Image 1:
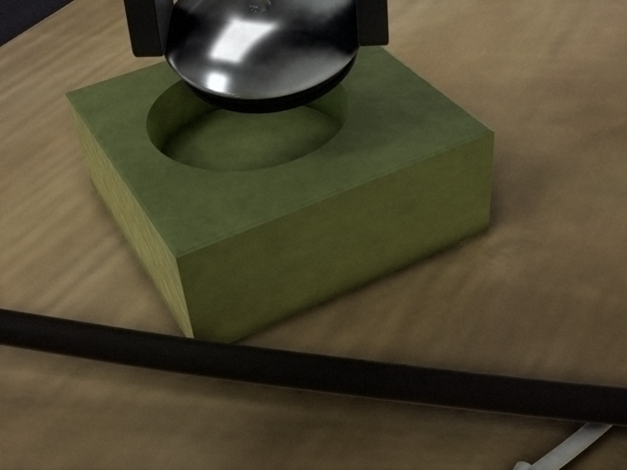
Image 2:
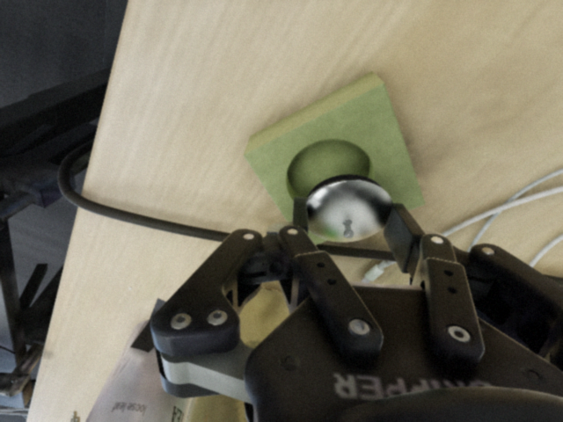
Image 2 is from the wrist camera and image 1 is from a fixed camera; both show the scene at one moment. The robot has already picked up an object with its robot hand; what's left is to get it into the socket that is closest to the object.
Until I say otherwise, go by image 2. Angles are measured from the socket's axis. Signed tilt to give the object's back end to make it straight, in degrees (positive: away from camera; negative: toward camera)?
-11°
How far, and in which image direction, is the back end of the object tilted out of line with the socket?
3° to the left
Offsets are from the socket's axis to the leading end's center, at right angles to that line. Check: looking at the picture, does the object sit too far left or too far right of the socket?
Too far right
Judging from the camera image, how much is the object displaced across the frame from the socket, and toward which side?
6.2 mm toward the right
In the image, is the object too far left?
No
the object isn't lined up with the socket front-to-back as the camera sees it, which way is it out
back, away from the camera
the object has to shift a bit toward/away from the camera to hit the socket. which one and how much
toward, 6.2 mm
